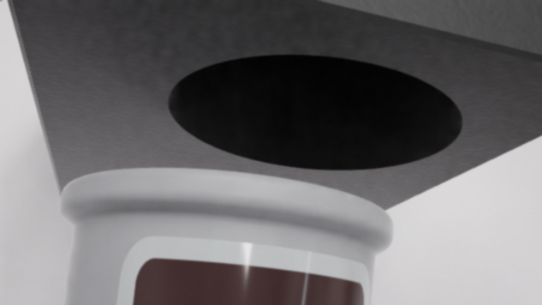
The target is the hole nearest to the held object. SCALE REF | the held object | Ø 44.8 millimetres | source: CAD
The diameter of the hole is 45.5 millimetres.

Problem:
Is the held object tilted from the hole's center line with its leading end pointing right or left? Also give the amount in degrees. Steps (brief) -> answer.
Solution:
Leading end at x=230, y=207
10 mm back along its center line: x=222, y=280
If it were straight, that would be at x=221, y=280
The difference has a component of 0.9 px right
At about 7.47 px/mm, that's 0.9 / 7.47 = 0.1 mm
Its back end leans asin(0.1 / 10) = 1° that way, so its leading end points left
=> Left, 1 degree

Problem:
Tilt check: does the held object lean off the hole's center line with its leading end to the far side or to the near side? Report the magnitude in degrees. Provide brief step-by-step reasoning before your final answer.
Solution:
Leading end at x=230, y=207
10 mm back along its center line: x=222, y=280
If it were straight, that would be at x=221, y=280
The difference has a component of 0.5 px to the far side
At about 1.01 px/mm, that's 0.5 / 1.01 = 0.5 mm
Its back end leans asin(0.5 / 10) = 3° that way, so its leading end points to the near side
=> Near side, 3 degrees

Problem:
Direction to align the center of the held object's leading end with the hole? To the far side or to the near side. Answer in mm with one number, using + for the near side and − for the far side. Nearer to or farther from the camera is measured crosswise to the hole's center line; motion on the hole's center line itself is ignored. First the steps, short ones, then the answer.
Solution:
Leading end at x=230, y=207, hole at x=312, y=124
Gap along the axis ≈ 16.2 mm
Pushed straight in, it lands at x=244, y=100
Its miss has a component of 16.6 px to the near side
Scale that way ≈ 2.54 px/mm
Offset = 16.6 / 2.54 = 6.5 mm
=> -6.5

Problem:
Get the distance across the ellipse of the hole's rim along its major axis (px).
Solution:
295 px

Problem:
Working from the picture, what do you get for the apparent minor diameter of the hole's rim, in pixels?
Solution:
113 px

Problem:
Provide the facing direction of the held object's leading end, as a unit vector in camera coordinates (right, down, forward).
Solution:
[0.09, -0.96, 0.27]
